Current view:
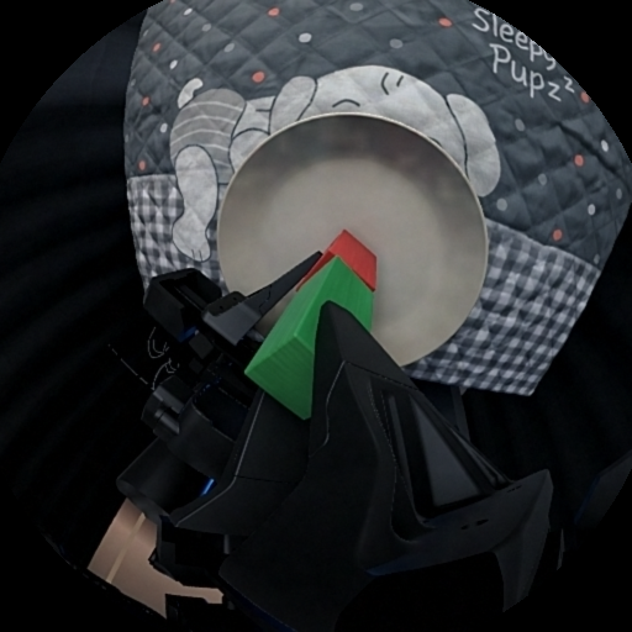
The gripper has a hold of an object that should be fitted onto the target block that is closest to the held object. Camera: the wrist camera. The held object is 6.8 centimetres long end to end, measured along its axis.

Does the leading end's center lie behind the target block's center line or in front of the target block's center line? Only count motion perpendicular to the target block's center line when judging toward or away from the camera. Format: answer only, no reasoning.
In front

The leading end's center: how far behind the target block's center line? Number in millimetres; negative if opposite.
-1.5

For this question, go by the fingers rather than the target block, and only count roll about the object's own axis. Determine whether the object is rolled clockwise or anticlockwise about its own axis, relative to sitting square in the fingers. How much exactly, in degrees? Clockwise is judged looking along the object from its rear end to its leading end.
6.4° clockwise

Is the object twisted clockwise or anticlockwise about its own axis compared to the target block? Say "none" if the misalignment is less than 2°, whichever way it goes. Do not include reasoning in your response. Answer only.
Clockwise

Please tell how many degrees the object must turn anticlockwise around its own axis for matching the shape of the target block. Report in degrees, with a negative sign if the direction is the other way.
7.1
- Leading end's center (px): [337, 289]
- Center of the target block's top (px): [333, 290]
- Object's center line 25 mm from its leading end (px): [327, 313]
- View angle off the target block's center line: 27.8°
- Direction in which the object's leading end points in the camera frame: [0.24, -0.52, 0.82]
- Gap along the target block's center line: 1.2 mm
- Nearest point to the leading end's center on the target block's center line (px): [333, 291]
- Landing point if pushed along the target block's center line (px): [337, 288]
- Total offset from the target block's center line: 2.2 mm
